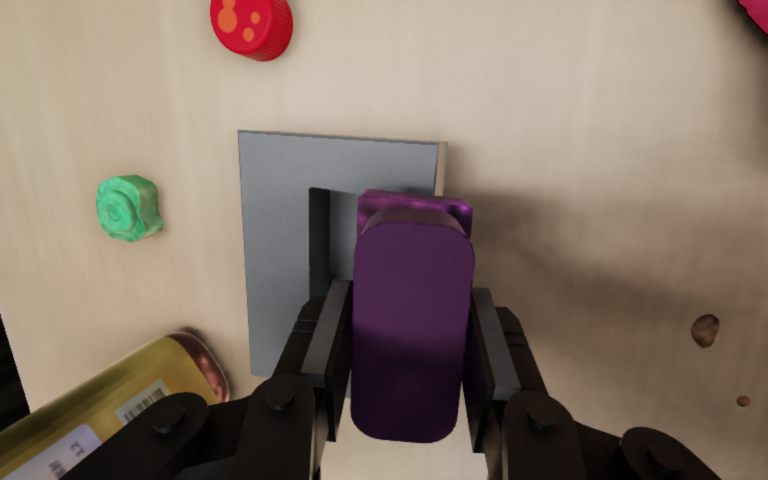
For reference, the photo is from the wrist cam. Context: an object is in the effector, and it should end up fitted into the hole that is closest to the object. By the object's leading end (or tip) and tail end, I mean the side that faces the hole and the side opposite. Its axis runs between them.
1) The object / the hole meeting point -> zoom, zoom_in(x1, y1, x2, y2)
zoom_in(290, 90, 680, 480)
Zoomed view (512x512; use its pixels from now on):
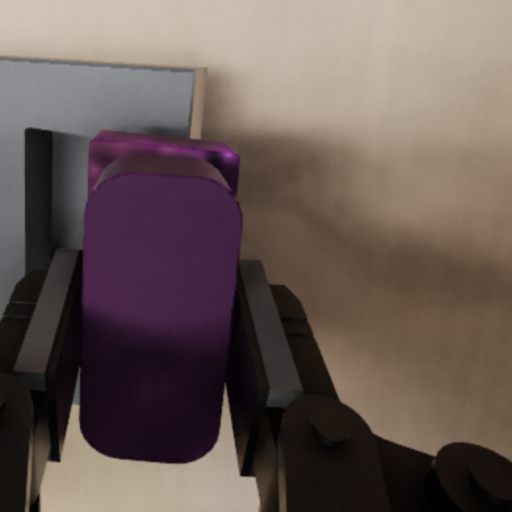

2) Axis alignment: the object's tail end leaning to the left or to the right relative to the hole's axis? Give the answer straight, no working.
Right

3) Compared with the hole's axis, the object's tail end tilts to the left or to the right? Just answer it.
Right

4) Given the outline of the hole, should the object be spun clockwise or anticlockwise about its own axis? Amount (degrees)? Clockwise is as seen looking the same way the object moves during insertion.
Clockwise, 1°

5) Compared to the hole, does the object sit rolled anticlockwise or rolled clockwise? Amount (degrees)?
Anticlockwise, 1°

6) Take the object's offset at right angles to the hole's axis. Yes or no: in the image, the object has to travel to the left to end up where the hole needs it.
Yes

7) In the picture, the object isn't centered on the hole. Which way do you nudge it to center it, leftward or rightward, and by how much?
Leftward, 28 mm

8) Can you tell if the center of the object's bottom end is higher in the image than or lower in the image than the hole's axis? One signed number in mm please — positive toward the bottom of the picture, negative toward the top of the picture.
-3

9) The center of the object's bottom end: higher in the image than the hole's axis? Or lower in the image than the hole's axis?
Higher

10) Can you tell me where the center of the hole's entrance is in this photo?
(73, 241)

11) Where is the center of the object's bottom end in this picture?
(155, 260)

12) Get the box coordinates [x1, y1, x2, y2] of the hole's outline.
[24, 127, 132, 346]

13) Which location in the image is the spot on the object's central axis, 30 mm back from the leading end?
(155, 318)

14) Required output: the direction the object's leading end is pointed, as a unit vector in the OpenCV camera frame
[0.07, -0.26, 0.96]

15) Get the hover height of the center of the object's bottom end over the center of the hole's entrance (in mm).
16 mm

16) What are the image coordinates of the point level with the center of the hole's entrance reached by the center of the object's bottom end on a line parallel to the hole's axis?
(166, 239)

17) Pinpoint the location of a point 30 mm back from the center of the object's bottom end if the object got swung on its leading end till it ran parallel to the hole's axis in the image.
(125, 318)

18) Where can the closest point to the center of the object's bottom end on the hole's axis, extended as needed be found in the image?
(53, 260)
